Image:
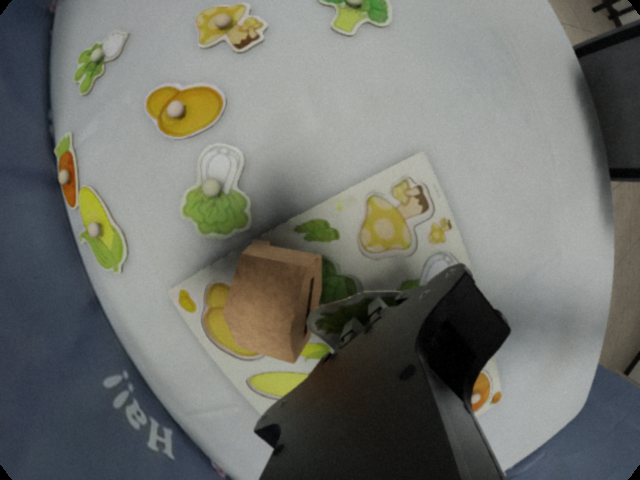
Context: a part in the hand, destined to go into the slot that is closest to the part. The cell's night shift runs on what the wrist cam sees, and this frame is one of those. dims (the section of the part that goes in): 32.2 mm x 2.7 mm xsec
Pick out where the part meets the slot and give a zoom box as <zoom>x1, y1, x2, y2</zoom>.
<zoom>240, 210, 410, 380</zoom>
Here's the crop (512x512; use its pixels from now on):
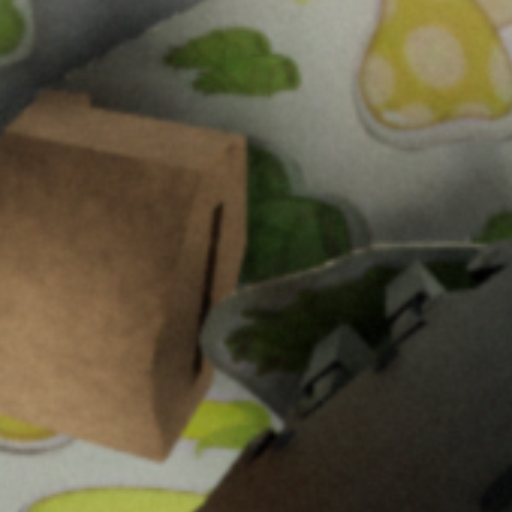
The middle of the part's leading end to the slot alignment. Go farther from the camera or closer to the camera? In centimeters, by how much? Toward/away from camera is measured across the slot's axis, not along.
Can't tell exactly from this view: somewhere between 0.30 cm closer and 0.90 cm farther. I'd look again from closer, or from another side.
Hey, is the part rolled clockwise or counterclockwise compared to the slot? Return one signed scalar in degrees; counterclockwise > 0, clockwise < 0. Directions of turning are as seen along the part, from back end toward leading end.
-7
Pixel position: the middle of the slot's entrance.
[207, 296]
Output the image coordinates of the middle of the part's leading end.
[202, 330]
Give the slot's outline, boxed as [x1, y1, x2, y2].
[190, 199, 224, 388]
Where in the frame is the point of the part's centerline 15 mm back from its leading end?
[281, 346]
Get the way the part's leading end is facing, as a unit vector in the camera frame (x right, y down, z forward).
[-0.97, -0.14, 0.21]
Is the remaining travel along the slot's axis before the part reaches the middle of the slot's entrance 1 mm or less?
yes
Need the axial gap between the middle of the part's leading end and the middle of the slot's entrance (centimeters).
0.08
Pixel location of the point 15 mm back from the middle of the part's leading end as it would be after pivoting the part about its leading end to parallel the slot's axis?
[281, 347]
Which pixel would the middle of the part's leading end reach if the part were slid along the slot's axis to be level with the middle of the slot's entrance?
[198, 329]
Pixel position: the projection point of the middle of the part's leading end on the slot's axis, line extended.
[211, 297]
